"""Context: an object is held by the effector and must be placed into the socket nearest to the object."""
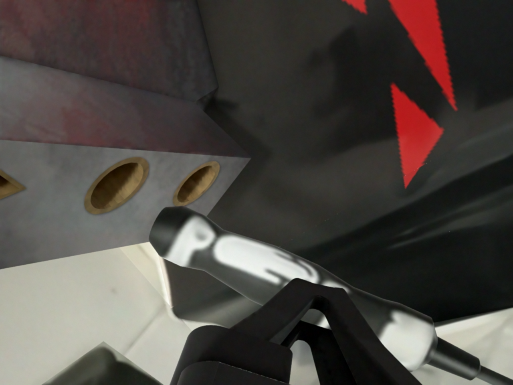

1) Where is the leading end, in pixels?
(158, 224)

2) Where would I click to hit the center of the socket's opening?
(117, 186)

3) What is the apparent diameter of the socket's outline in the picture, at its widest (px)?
63 px

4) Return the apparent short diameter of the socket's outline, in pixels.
30 px

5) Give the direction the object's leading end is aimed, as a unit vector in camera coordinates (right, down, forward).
[-0.91, -0.40, 0.11]

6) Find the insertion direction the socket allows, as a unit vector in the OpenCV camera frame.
[-0.68, -0.67, 0.31]

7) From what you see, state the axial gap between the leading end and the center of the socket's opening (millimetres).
18.4 mm

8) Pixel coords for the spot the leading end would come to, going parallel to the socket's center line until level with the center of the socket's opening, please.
(127, 190)

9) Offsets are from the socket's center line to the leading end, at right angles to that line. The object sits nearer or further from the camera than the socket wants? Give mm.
Further, 7.5 mm.

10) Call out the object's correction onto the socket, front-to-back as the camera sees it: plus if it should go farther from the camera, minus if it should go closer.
-7.5 mm

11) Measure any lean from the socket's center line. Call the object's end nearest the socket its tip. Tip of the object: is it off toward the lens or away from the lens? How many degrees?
Toward the lens, 7°

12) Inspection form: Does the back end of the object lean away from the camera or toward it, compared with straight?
The back end leans 7° away from the camera.

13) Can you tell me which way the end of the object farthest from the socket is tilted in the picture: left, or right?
Right

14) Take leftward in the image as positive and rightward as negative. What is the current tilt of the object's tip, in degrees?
22°
